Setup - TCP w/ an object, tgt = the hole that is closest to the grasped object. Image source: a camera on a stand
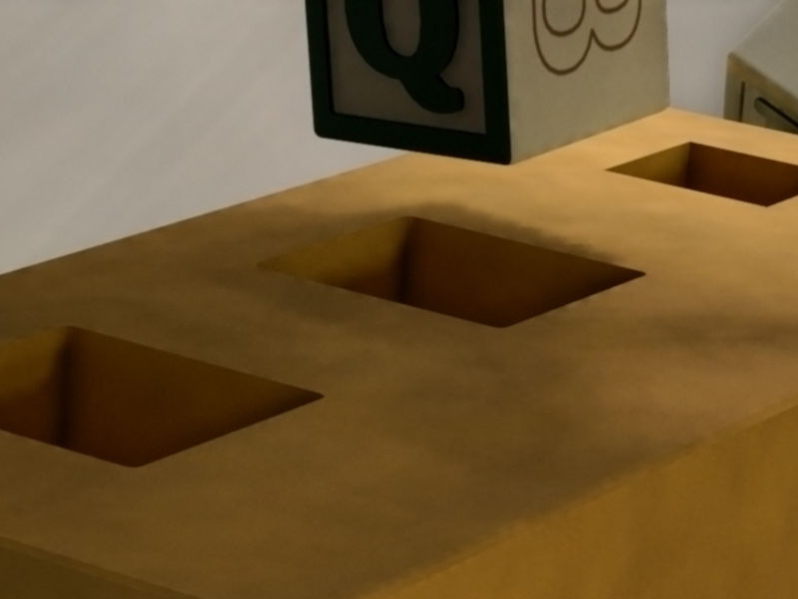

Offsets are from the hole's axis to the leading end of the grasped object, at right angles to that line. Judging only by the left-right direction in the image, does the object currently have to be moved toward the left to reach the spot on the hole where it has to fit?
Yes
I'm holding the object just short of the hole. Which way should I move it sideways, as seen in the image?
Left.
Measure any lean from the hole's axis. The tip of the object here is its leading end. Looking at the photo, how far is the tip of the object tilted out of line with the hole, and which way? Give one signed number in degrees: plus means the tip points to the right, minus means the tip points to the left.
8°
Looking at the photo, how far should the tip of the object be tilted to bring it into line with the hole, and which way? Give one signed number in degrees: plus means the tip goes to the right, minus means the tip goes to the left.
-8°
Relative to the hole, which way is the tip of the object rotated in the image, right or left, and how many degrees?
Right, 8 degrees
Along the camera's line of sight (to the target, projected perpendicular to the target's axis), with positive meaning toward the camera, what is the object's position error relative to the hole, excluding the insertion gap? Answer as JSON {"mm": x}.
{"mm": -15}
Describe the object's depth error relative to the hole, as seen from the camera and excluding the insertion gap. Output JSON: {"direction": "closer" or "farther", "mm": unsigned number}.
{"direction": "farther", "mm": 15}
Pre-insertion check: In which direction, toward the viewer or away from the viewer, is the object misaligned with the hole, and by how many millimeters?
Away from the viewer, 15 mm
